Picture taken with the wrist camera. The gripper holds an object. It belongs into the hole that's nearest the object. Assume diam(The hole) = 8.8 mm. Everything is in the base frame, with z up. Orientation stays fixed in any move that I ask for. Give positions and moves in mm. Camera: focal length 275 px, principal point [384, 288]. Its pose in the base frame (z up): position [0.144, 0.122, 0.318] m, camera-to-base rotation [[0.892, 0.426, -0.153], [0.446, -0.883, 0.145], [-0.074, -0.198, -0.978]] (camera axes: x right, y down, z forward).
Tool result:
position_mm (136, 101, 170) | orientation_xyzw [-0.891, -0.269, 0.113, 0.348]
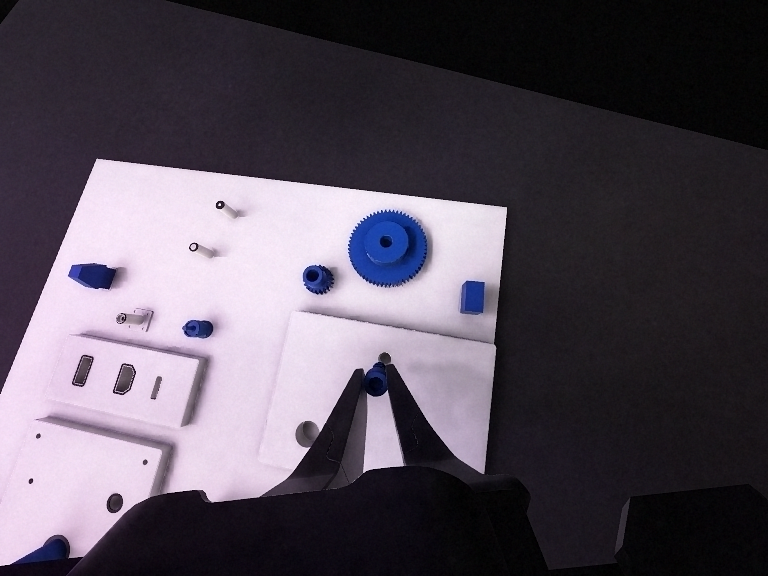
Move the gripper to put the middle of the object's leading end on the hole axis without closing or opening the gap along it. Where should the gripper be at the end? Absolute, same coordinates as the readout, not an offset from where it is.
(135, 105, 170)
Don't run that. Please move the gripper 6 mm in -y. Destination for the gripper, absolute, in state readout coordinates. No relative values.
(136, 95, 170)
